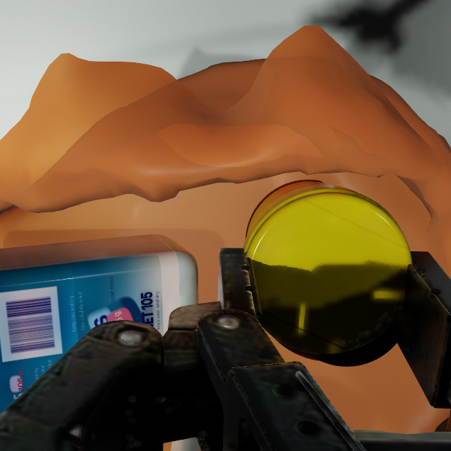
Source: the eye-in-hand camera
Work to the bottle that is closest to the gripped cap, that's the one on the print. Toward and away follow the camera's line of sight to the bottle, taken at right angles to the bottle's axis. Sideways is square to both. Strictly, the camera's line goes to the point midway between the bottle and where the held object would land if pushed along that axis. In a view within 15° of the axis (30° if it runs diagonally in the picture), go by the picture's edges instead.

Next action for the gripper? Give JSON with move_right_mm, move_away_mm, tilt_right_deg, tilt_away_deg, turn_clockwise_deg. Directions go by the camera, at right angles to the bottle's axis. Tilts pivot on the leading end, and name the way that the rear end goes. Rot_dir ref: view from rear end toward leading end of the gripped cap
{"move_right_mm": 0.0, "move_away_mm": 18.4, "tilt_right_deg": 1, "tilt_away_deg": -1, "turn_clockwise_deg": 0}

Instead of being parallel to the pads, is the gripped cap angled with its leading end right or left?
Right
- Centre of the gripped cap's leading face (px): [319, 262]
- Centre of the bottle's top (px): [348, 311]
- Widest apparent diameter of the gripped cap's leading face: 158 px
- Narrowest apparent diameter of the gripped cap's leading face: 148 px
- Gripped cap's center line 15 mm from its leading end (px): [328, 278]
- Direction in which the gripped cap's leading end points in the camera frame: [0.06, -0.28, 0.96]
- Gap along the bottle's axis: 8.1 mm
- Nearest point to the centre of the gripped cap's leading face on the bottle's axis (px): [354, 320]
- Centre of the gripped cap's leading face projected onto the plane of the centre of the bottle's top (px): [315, 255]
